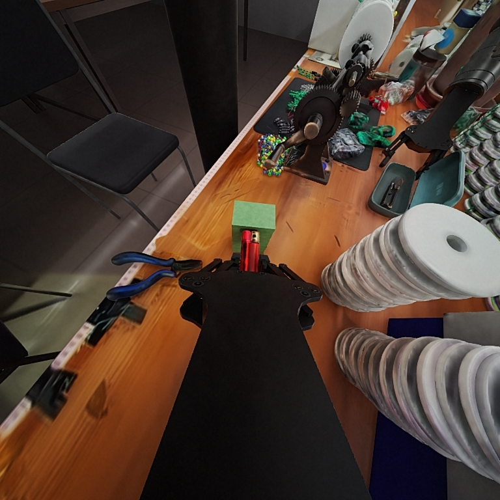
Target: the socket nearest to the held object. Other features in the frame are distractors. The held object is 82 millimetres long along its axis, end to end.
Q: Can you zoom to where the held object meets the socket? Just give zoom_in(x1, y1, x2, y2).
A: zoom_in(200, 200, 300, 300)
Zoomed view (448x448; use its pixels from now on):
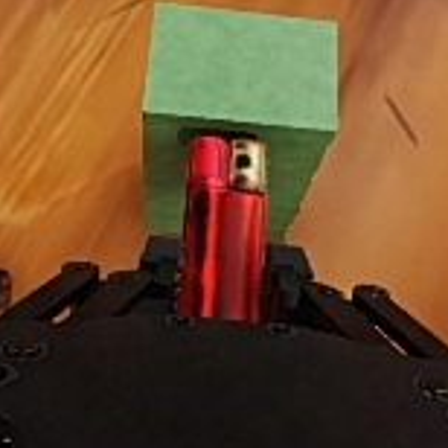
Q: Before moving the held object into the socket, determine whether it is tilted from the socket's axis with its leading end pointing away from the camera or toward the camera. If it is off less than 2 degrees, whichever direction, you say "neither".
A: neither
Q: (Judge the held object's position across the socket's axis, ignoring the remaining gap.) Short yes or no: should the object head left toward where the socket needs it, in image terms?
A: Yes
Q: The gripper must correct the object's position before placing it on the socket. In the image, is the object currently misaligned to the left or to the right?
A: To the right
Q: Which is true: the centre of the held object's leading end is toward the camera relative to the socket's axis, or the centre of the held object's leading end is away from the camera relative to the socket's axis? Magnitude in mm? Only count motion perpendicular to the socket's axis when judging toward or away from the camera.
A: Toward, 2 mm
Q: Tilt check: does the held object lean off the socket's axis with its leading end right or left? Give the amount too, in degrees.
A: Right, 1 degree
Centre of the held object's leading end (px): (229, 144)
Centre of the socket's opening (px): (217, 139)
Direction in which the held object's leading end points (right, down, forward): [0.07, -0.91, 0.41]
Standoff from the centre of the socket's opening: 2 mm
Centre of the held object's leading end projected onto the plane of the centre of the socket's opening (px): (229, 137)
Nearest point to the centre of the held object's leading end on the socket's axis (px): (216, 146)
